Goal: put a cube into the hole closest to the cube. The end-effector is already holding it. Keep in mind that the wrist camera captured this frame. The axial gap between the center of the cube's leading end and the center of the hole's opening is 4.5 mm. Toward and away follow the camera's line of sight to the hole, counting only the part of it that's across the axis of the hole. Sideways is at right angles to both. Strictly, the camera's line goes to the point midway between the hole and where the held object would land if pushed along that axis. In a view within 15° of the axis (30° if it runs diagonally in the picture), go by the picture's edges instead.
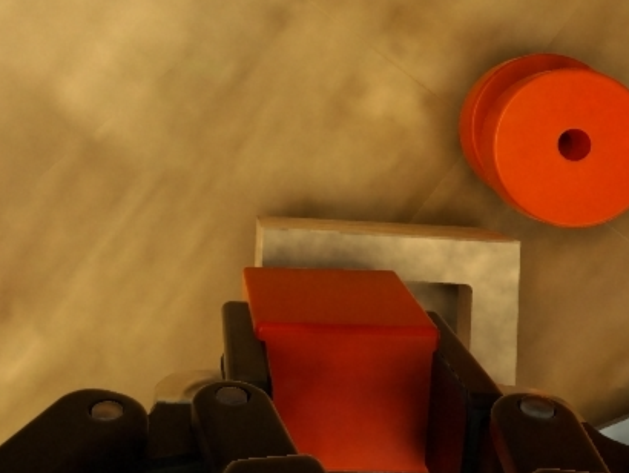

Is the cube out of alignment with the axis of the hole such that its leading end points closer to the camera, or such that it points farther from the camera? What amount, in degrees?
closer, 9°
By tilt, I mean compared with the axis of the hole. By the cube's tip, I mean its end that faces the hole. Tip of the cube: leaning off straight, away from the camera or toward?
Toward
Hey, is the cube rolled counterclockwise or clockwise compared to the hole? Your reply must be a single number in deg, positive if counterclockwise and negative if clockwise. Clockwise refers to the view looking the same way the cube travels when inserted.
1
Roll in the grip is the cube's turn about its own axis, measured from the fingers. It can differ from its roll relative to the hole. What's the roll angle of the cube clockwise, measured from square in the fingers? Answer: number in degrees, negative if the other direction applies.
-1
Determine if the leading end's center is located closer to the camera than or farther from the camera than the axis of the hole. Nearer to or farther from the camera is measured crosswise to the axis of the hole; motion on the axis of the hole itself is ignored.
closer
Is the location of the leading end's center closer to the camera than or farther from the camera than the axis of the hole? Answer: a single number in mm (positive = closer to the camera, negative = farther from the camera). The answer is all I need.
13.3
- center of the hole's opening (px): (380, 355)
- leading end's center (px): (316, 329)
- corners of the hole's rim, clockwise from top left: (296, 274), (472, 284), (466, 439), (290, 426)
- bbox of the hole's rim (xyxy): [290, 274, 472, 439]
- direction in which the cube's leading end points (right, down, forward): [0.03, -0.13, 0.99]
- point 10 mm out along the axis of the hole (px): (390, 369)
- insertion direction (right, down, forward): [0.07, 0.03, 1.00]
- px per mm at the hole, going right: 4.5
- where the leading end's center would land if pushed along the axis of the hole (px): (313, 324)
